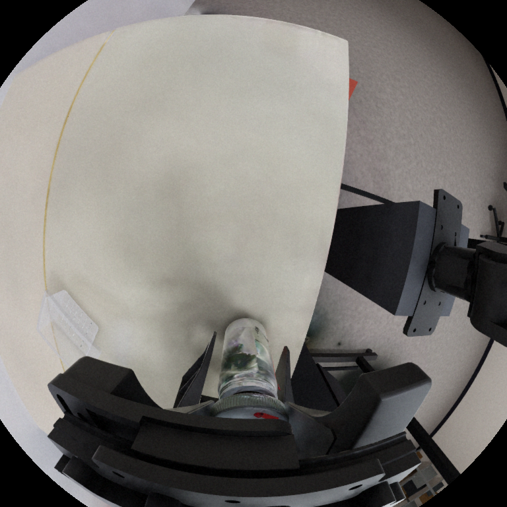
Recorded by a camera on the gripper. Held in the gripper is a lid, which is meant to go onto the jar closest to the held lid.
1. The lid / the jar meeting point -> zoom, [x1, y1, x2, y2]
[190, 330, 320, 460]
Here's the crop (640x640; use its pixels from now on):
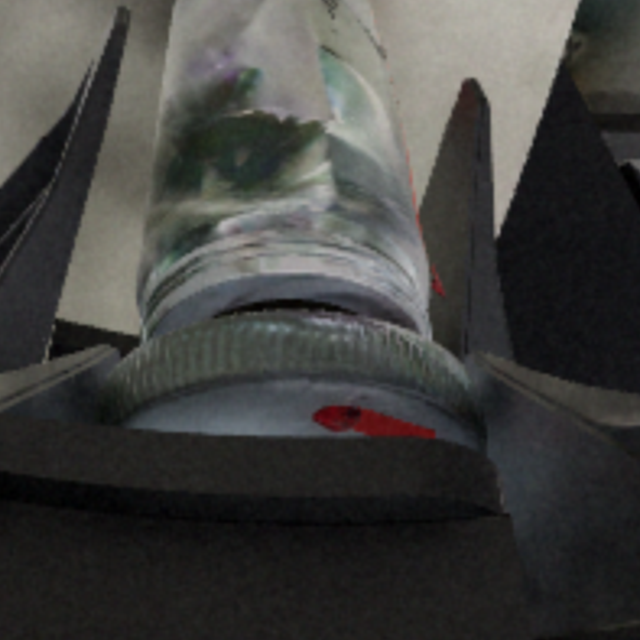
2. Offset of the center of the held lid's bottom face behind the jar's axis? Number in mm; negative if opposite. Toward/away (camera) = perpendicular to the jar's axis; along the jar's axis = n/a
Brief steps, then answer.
Leading end at [287, 422], jar at [286, 366]
Gap along the axis ≈ 19.2 mm
Pushed straight on, it lands at [283, 328]
Its miss has a component of 37.7 px toward the viewer
Scale that way ≈ 3.95 px/mm
Offset = 37.7 / 3.95 = 9.5 mm
Answer: -9.5
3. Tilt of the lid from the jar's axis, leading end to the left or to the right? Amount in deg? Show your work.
Leading end at [287, 422]
10 mm back along its center line: [289, 477]
If it were straight, that would be at [290, 476]
The difference has a component of 0.5 px to the left
At about 7.7 px/mm, that's 0.5 / 7.7 = 0.1 mm
Its back end leans asin(0.1 / 10) = 1° that way, so its leading end points to the right
Answer: 1 degree right
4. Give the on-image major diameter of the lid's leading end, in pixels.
381
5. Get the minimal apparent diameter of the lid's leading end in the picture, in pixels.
203
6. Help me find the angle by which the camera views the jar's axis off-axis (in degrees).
50
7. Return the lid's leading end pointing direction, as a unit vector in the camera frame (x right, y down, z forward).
[-0.05, -0.18, 0.98]
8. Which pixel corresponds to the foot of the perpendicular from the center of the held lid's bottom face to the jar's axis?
[290, 458]
